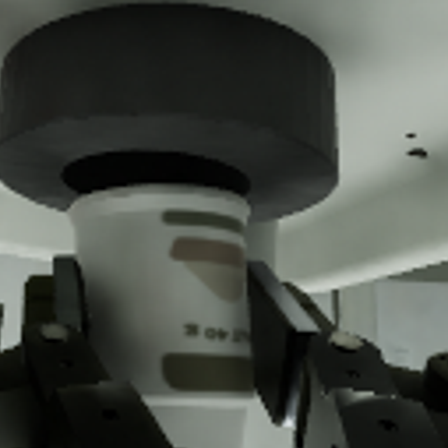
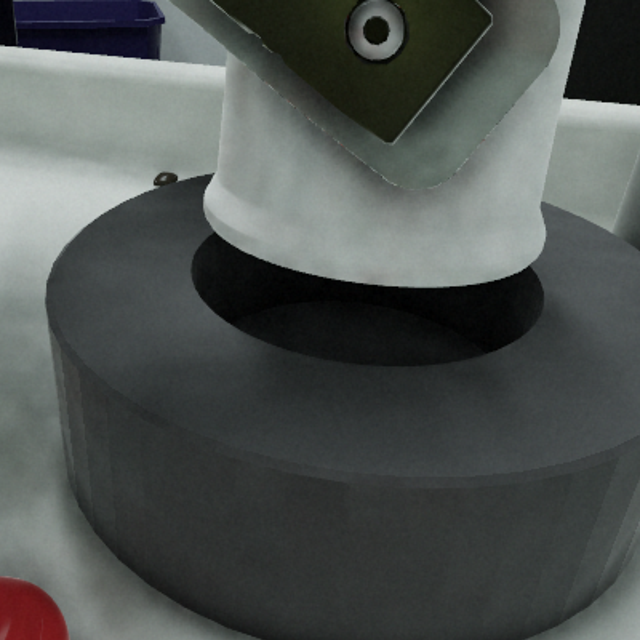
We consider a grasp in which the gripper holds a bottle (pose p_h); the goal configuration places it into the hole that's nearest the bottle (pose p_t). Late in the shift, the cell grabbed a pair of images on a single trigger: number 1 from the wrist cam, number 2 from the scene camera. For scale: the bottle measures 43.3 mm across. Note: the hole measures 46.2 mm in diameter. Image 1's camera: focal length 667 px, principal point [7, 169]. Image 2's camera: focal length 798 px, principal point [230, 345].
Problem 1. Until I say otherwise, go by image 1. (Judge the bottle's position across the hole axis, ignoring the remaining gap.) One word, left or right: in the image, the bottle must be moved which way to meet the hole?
left
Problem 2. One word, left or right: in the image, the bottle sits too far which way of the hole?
right
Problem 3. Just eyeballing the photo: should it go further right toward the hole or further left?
It should go further left.
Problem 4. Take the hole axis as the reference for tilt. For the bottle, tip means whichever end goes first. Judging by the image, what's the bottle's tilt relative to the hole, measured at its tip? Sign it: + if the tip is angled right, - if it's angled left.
-5°
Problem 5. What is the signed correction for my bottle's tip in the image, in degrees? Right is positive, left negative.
5°
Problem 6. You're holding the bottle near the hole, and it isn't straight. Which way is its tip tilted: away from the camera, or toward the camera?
toward
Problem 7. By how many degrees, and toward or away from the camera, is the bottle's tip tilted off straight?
2 degrees, toward the camera.
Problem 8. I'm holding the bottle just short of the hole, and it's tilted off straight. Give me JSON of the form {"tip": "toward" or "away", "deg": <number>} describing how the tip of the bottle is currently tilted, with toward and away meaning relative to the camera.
{"tip": "toward", "deg": 2}
